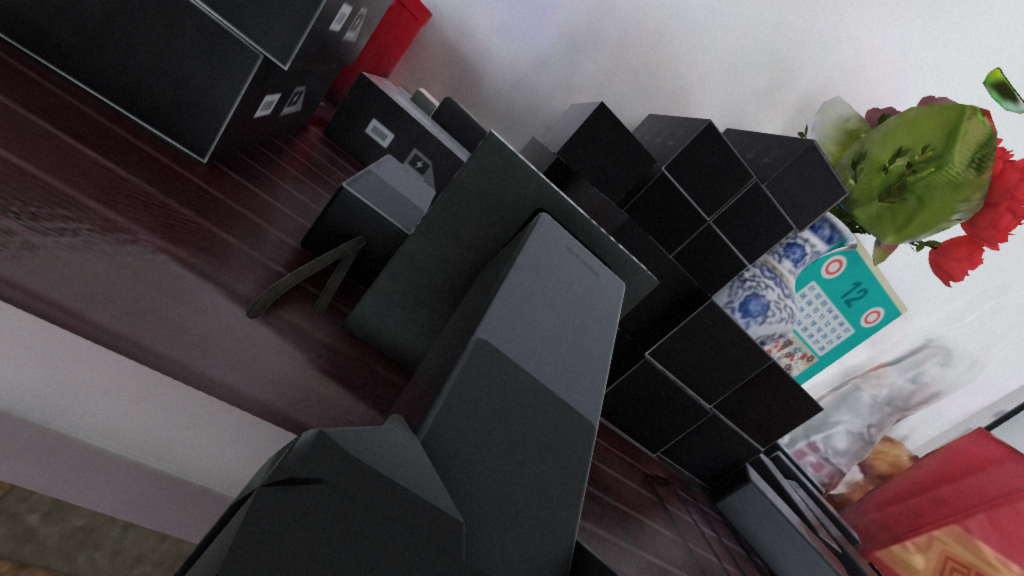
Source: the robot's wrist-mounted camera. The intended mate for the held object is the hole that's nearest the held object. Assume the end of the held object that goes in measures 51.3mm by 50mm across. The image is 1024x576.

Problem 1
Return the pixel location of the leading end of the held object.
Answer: (551, 274)

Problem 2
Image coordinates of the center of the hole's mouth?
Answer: (543, 274)

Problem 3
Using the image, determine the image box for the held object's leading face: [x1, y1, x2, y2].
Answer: [484, 208, 627, 326]

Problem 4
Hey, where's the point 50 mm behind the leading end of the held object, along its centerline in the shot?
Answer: (517, 353)

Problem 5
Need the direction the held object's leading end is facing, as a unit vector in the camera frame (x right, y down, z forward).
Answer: [0.33, -0.63, 0.70]

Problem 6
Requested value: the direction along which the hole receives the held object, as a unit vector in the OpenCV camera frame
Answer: [-0.04, -0.42, 0.90]

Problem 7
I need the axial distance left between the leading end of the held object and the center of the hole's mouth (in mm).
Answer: 14.8 mm

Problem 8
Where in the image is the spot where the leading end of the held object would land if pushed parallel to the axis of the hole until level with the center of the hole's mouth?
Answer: (547, 263)

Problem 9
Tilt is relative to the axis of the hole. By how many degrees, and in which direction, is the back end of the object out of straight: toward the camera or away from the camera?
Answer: 9°, away from the camera

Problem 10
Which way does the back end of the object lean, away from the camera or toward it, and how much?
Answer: Away from the camera, 9 degrees.

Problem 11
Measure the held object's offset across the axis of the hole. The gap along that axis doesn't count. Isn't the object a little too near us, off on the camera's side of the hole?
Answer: Yes

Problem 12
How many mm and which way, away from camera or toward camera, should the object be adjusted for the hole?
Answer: 5.4 mm away from the camera.

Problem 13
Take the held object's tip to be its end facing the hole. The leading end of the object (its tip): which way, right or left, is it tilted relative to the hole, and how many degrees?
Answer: Right, 26°
